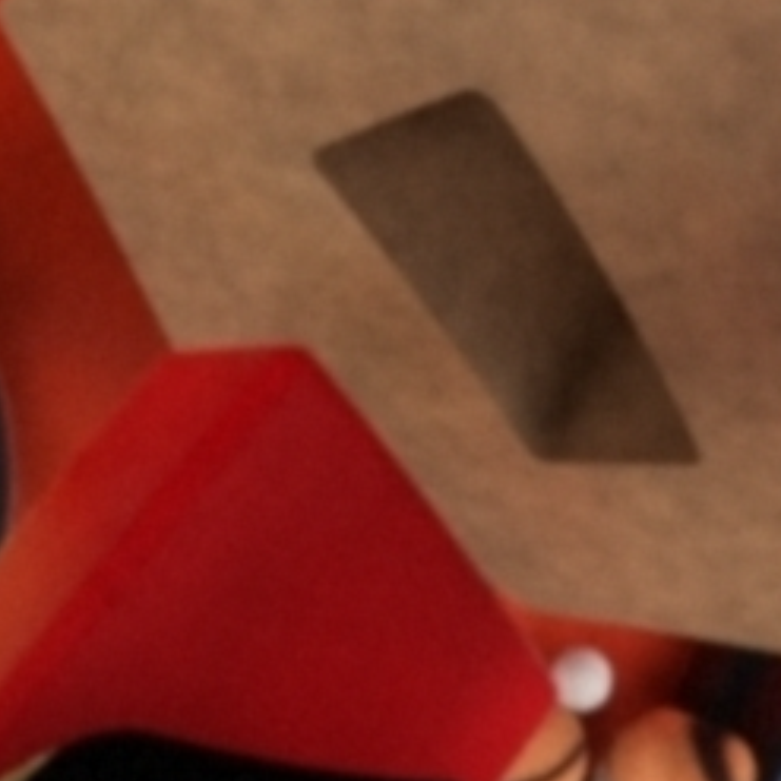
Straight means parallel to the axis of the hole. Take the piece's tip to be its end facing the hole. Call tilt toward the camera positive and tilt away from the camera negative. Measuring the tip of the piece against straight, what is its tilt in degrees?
+6°
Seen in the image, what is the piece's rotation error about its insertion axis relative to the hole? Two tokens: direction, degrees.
clockwise 2
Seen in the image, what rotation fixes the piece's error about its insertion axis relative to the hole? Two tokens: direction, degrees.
anticlockwise 2
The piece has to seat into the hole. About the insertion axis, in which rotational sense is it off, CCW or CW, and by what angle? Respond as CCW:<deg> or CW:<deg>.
CW:2
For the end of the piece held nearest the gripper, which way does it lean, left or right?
left
